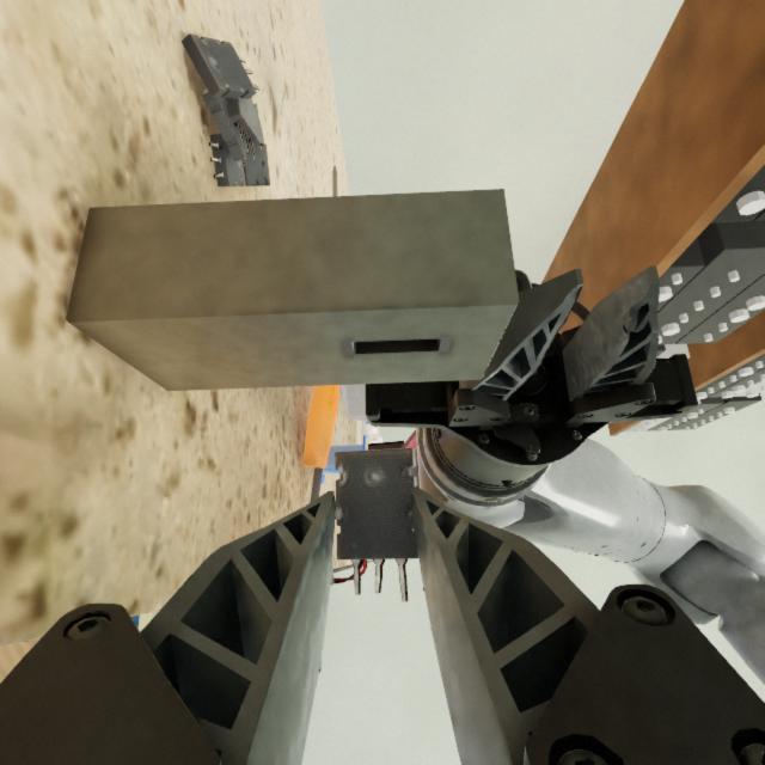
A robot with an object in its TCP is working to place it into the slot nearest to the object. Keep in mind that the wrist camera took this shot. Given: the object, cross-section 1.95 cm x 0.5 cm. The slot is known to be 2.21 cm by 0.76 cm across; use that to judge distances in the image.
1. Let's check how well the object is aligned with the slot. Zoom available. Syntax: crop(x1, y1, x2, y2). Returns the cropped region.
crop(210, 250, 610, 650)
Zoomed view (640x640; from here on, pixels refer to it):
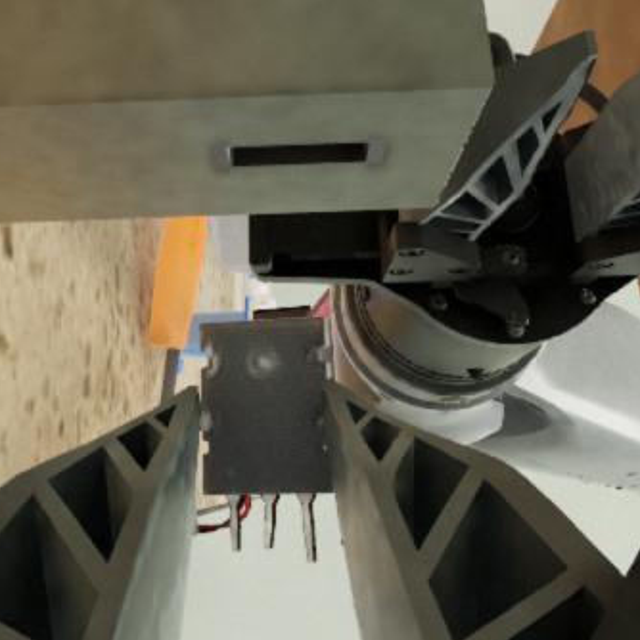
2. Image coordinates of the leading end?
(263, 320)
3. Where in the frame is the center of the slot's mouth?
(298, 154)
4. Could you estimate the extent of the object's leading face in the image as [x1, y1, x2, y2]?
[198, 316, 327, 324]
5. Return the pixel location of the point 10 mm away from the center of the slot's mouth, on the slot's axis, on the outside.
(300, 214)
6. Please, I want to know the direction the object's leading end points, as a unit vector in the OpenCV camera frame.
[-0.04, -0.98, 0.20]
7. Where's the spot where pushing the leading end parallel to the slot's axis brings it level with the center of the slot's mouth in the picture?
(260, 171)
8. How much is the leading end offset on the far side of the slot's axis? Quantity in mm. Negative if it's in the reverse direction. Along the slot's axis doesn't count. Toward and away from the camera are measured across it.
+6.4
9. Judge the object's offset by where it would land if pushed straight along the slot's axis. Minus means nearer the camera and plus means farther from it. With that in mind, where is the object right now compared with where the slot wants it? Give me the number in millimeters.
+6.4 mm
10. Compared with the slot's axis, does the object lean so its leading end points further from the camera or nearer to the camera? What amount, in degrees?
8° nearer
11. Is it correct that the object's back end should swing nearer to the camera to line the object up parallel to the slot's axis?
Yes
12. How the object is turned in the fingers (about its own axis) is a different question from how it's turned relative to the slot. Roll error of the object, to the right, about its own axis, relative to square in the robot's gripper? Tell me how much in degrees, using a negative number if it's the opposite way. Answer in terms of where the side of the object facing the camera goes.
-12
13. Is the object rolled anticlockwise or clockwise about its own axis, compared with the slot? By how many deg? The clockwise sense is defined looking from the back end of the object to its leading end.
9° anticlockwise
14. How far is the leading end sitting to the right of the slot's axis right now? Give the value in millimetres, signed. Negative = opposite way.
-6.2
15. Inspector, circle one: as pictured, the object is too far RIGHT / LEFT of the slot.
Left
